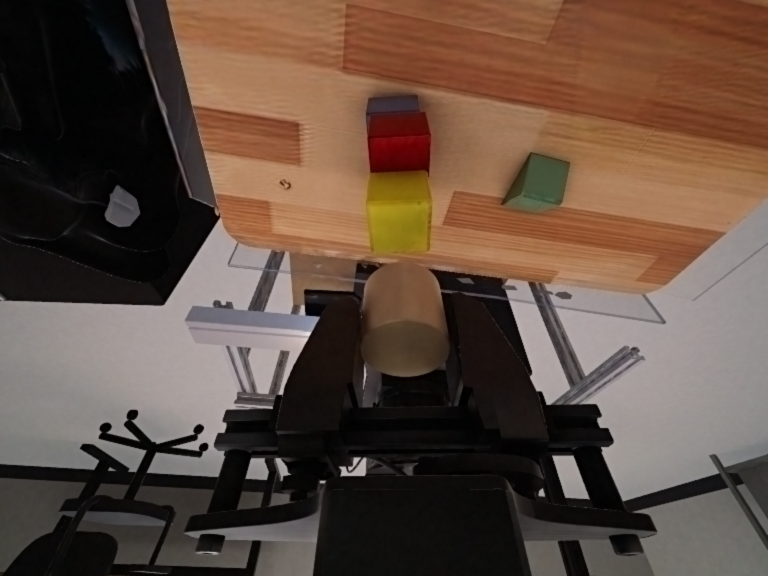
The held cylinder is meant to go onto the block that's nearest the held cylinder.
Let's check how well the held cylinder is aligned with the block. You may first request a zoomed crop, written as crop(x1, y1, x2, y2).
crop(250, 150, 490, 390)
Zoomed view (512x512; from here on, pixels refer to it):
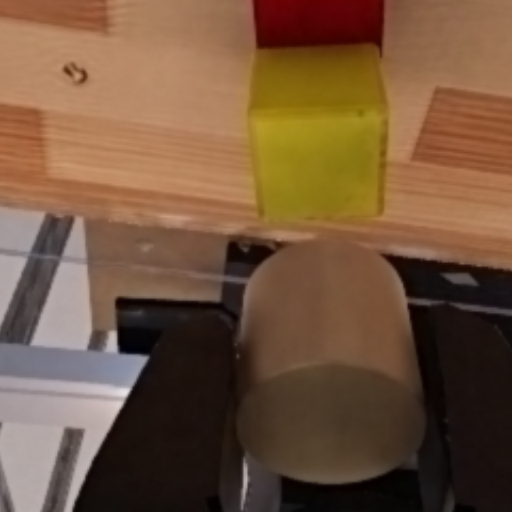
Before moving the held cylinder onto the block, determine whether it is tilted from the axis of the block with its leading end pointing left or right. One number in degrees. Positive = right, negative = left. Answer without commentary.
-1
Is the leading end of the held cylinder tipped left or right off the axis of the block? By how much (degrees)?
Left, 1°
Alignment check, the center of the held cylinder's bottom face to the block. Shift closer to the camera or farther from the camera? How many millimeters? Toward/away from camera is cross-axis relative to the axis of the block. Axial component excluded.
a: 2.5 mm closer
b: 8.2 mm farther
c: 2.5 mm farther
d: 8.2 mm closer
a
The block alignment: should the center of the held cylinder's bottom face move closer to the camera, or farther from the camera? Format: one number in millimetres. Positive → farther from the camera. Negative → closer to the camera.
-2.5
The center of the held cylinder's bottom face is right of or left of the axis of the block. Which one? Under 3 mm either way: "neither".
neither
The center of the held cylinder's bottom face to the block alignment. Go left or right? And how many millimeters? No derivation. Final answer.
Left, 0.5 mm
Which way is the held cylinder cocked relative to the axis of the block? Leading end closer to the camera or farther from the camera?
Farther
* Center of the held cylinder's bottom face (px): (323, 302)
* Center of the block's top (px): (318, 171)
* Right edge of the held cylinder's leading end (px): (404, 299)
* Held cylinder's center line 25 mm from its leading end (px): (329, 409)
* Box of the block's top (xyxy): [244, 108, 388, 225]
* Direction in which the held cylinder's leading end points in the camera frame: [0.01, -0.65, 0.76]
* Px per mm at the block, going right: 4.7
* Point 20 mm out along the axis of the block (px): (319, 233)
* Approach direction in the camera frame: [0.02, -0.73, 0.69]
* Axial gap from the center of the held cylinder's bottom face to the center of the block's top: 36.1 mm
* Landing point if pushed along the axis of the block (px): (320, 180)
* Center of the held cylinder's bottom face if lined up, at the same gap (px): (321, 293)
